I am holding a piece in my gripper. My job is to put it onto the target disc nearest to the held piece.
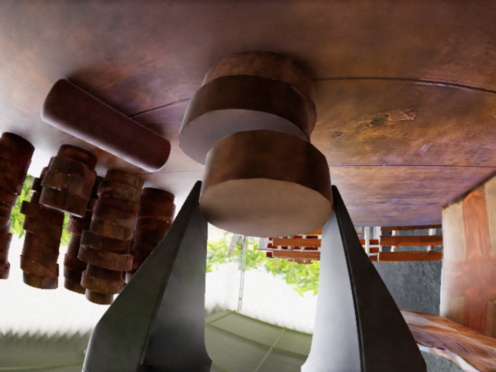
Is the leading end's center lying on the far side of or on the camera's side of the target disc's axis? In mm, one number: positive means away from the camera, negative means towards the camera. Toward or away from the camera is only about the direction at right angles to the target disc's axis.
-9
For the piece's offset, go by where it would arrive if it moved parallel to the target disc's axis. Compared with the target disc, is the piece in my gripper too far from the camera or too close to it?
It's too close to the camera.
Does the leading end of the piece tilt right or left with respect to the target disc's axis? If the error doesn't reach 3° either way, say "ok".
ok
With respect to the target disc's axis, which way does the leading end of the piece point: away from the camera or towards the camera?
away
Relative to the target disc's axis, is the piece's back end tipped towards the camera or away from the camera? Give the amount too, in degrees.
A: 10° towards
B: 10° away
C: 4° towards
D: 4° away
A
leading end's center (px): (266, 175)
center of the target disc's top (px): (246, 152)
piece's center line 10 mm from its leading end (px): (265, 197)
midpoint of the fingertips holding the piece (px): (268, 192)
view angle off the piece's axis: 58°
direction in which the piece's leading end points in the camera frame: [0.08, -0.87, 0.48]
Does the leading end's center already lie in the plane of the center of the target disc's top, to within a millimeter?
no
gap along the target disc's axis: 14 mm
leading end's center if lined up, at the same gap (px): (242, 180)
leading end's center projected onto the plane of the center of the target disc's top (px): (268, 146)
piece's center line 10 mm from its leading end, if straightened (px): (264, 198)
